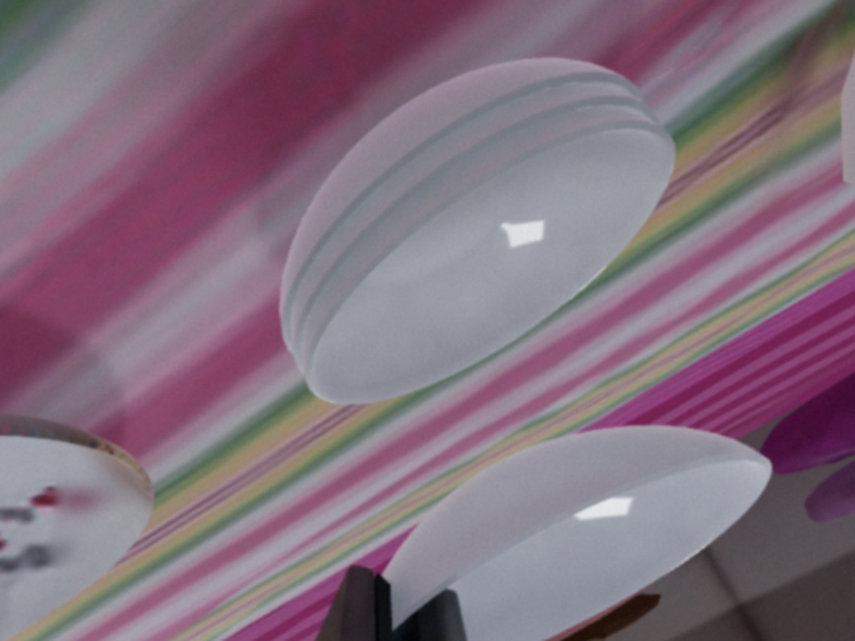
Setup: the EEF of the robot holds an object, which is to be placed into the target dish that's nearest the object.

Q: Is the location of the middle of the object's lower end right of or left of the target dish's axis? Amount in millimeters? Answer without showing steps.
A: 16 mm left
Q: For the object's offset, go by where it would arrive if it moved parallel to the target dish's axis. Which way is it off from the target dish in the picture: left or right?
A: Left
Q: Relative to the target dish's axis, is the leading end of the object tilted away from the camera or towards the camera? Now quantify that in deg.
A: 13 degrees away
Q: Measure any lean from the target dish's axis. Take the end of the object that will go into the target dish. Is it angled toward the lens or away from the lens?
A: Away from the lens
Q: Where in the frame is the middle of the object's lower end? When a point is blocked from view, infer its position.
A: (510, 500)
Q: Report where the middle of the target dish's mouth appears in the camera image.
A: (485, 290)
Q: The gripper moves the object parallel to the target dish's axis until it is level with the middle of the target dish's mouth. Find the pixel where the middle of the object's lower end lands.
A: (413, 334)
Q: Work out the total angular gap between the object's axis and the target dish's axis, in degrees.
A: 13
